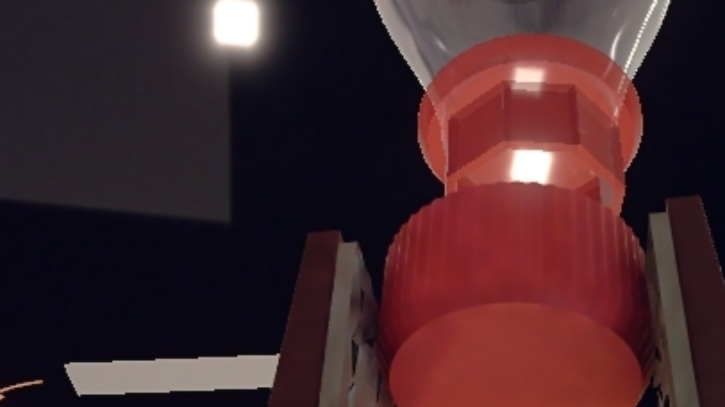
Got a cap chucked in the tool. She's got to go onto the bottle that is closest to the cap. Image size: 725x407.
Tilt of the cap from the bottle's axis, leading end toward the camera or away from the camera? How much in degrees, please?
0°

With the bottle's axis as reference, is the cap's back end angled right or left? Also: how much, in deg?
left, 1°

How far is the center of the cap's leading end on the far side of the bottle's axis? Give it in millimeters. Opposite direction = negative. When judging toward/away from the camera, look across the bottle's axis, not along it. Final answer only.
-7.8

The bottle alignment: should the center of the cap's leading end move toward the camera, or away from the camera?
away

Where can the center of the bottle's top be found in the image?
(532, 209)

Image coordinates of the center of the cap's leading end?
(515, 276)

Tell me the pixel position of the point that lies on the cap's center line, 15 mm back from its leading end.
(514, 378)

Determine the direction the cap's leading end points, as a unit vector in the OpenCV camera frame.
[0.04, -0.70, 0.71]

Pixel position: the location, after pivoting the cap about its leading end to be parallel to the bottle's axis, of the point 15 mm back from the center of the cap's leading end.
(517, 377)

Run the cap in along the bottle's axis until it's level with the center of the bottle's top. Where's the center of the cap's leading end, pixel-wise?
(512, 165)

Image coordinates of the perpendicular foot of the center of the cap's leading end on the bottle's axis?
(537, 319)
